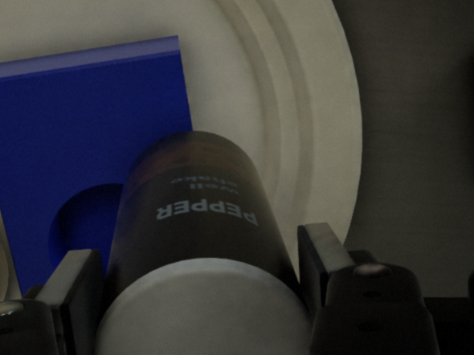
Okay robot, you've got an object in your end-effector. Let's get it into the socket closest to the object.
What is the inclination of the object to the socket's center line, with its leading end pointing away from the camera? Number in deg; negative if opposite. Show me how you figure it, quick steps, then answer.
Leading end at (192, 197)
50 mm back along its center line: (199, 276)
If it were straight, that would be at (201, 282)
The difference has a component of 5.7 px towards the camera
At about 4.15 px/mm, that's 5.7 / 4.15 = 1.4 mm
Its back end leans asin(1.4 / 50) = 2° that way, so its leading end points away from the camera
=> 2

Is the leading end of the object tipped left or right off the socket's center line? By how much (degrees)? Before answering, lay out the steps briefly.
Leading end at (192, 197)
50 mm back along its center line: (199, 276)
If it were straight, that would be at (201, 282)
The difference has a component of 2.9 px left
At about 4.57 px/mm, that's 2.9 / 4.57 = 0.6 mm
Its back end leans asin(0.6 / 50) = 1° that way, so its leading end points right
=> Right, 1°

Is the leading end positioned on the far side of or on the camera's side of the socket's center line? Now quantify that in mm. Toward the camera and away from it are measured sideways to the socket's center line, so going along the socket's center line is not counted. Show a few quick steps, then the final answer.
Leading end at (192, 197), socket at (114, 245)
Gap along the axis ≈ 22.3 mm
Pushed straight in, it lands at (189, 171)
Its miss has a component of 76.2 px towards the camera
Scale that way ≈ 2.94 px/mm
Offset = 76.2 / 2.94 = 25.9 mm
=> Camera's side, 25.9 mm

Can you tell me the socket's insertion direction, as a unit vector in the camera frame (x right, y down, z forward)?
[-0.08, -0.27, 0.96]

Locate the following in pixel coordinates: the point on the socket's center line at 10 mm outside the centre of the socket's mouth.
(112, 259)

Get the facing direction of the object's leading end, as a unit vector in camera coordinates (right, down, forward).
[-0.07, -0.25, 0.97]

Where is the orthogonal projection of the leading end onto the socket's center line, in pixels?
(109, 278)
